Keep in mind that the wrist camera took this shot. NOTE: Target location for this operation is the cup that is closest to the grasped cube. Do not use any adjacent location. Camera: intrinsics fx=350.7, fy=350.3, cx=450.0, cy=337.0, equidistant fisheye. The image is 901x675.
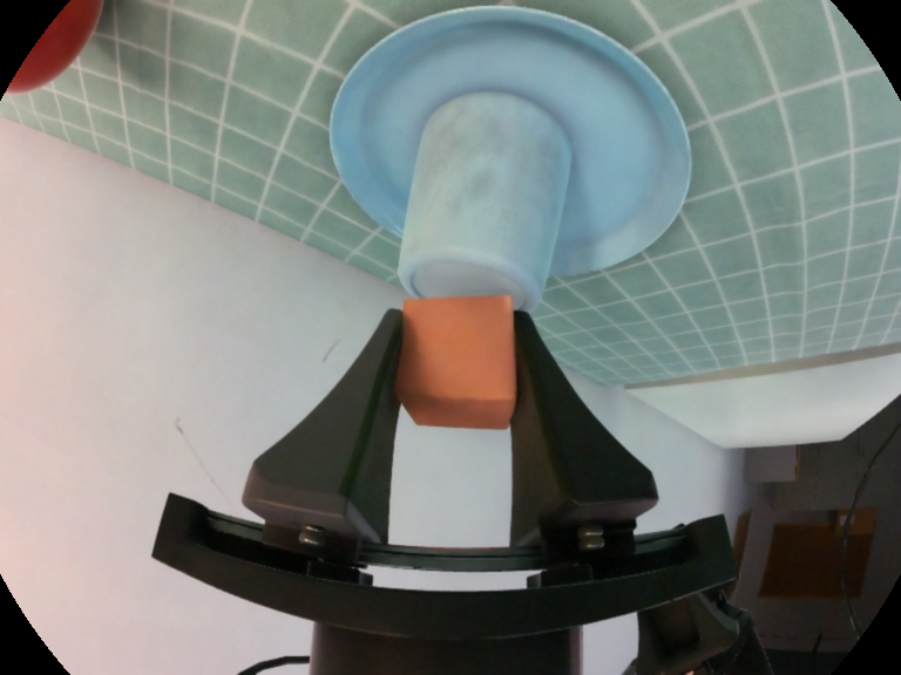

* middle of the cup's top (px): [468, 292]
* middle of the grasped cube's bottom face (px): [461, 324]
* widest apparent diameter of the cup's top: 145 px
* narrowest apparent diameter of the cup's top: 65 px
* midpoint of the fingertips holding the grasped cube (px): [457, 330]
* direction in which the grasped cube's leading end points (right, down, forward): [0.04, -0.88, 0.47]
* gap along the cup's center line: 15.2 mm
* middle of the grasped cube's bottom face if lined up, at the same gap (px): [460, 328]
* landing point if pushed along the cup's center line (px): [468, 287]

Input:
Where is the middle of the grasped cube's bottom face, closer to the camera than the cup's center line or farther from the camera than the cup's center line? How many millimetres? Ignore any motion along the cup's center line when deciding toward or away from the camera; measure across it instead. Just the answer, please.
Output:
closer, 3.9 mm

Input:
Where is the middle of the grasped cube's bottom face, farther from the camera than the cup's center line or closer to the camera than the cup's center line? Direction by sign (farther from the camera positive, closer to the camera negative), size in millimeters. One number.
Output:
-3.9

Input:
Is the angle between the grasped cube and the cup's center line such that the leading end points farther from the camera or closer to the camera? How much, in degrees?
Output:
farther, 10°

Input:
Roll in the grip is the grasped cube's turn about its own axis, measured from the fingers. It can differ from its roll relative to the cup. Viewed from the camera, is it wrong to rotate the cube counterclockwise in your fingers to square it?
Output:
Yes

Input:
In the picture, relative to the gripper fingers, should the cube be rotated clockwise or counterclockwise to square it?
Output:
It should be rotated clockwise.

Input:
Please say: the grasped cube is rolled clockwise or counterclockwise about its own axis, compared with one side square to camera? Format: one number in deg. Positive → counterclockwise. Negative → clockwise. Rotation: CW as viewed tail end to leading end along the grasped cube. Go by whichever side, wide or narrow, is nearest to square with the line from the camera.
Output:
6

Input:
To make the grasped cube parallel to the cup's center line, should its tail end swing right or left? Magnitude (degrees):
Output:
left, 8°

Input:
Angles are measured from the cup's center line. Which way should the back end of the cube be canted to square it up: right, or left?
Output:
It should be canted left.
